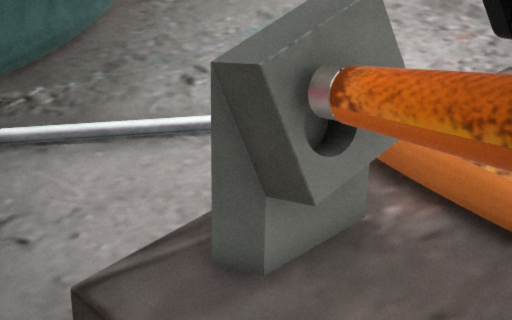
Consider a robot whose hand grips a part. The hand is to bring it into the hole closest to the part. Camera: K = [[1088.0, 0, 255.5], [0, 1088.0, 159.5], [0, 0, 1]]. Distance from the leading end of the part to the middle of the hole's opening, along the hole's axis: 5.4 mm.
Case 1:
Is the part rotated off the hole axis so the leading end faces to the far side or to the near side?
near side
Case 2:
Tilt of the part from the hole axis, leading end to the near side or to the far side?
near side
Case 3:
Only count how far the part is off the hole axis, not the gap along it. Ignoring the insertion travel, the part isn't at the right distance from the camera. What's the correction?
Move it farther from the camera.
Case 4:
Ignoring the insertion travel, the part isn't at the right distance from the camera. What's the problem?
It's too close to the camera.
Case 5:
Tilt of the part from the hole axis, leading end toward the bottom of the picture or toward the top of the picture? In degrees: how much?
4 degrees up
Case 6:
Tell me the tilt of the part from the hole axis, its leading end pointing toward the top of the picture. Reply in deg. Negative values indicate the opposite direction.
4
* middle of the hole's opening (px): (331, 120)
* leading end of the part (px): (323, 90)
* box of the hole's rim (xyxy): [303, 84, 358, 156]
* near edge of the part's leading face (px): (305, 88)
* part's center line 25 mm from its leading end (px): (383, 100)
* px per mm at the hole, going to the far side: 2.3
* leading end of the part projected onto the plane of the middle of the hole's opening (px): (312, 89)
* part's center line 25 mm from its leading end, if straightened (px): (379, 94)
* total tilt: 6 degrees
